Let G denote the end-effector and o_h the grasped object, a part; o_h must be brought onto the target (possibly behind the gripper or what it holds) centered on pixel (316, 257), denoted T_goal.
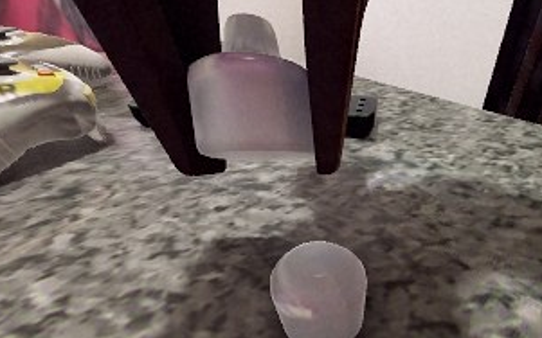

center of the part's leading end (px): (264, 156)
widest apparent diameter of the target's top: 60 px
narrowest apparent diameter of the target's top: 40 px
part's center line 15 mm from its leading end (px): (254, 64)
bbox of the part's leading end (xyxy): [198, 150, 323, 161]
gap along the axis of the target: 31 mm
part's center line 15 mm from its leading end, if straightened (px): (242, 60)
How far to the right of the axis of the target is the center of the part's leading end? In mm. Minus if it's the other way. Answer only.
-8
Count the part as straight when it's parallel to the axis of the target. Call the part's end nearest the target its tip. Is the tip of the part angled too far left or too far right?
Too far left
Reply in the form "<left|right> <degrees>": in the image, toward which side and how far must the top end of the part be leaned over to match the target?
left 5.0
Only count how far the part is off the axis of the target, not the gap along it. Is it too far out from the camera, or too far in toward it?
Too far in toward the camera, 4 mm.
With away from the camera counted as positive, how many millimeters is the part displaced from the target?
-4 mm
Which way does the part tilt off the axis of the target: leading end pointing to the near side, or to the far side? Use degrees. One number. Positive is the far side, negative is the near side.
-27.3
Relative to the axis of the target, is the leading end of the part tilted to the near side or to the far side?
near side
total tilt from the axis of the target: 27.7°
